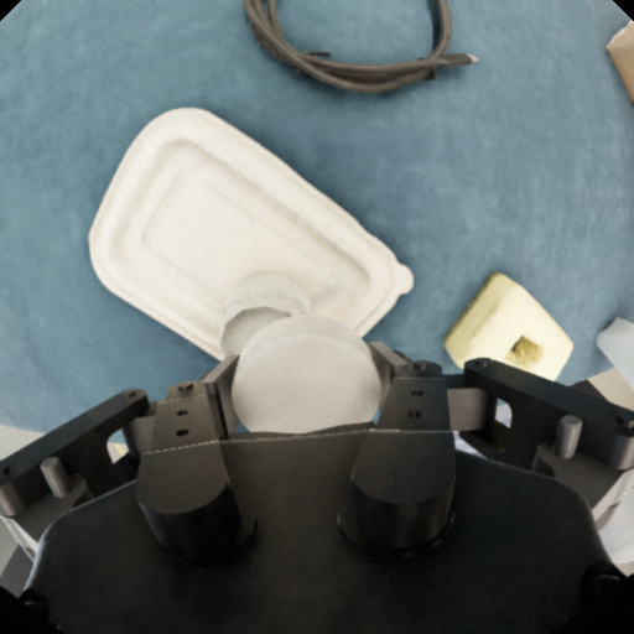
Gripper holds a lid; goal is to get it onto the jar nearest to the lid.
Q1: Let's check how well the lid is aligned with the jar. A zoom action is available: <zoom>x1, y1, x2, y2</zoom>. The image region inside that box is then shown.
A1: <zoom>150, 200, 420, 470</zoom>
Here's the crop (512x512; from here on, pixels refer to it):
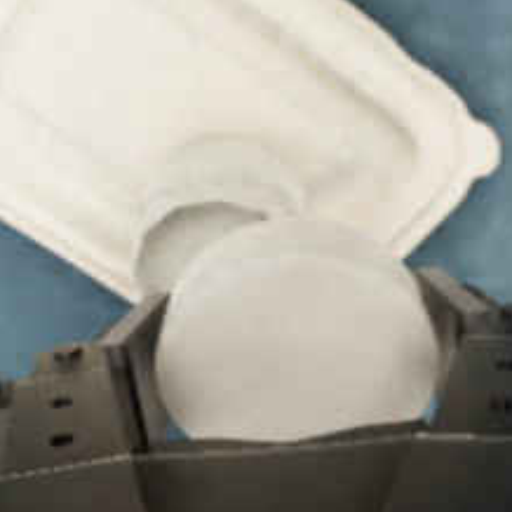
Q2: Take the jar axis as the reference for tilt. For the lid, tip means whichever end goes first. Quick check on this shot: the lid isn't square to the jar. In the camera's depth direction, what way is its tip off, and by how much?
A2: Away from the camera, 2°
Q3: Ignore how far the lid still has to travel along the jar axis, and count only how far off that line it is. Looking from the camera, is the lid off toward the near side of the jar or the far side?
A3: Near side
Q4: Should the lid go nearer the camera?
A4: No
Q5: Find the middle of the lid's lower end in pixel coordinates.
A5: (295, 333)
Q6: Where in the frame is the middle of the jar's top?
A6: (216, 277)
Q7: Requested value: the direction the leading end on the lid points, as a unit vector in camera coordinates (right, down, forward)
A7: [-0.06, -0.42, 0.90]
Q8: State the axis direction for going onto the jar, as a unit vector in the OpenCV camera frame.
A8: [-0.08, -0.46, 0.88]
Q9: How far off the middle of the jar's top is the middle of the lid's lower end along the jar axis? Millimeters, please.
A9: 32.9 mm
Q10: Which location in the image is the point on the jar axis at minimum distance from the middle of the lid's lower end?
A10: (207, 360)
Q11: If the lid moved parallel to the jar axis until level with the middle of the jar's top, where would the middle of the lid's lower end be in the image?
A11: (289, 253)
